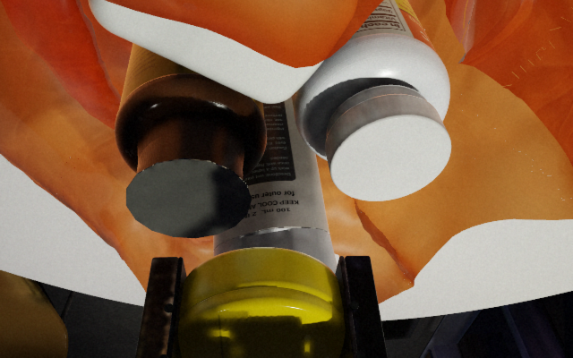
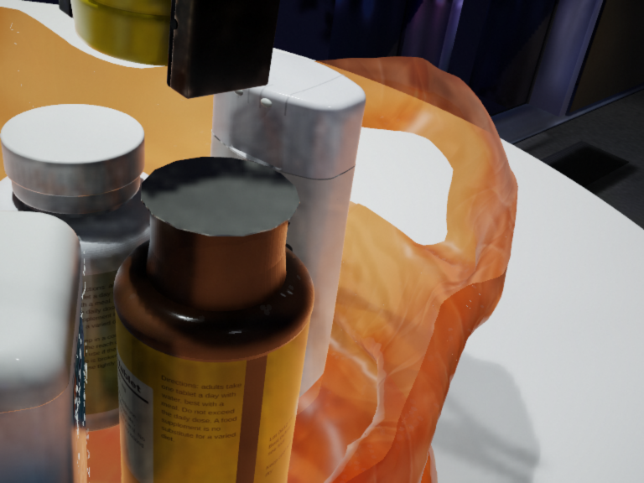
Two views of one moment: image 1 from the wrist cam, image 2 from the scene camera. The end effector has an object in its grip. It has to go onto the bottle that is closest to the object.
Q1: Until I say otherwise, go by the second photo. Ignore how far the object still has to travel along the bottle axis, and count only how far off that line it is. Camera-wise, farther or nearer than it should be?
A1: Farther

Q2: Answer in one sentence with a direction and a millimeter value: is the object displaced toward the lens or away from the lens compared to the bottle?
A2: It is displaced 14.5 mm away from the lens.

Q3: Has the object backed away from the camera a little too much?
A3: Yes

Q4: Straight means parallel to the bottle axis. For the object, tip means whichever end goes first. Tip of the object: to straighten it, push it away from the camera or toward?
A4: Toward

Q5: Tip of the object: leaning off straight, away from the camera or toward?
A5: Away

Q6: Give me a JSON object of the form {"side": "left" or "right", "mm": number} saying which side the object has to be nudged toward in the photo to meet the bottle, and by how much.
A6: {"side": "right", "mm": 12.9}

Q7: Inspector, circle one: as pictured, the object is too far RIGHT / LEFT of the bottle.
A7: Left

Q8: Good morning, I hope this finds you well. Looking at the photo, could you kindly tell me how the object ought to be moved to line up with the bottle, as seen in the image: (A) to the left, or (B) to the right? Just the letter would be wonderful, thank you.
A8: B
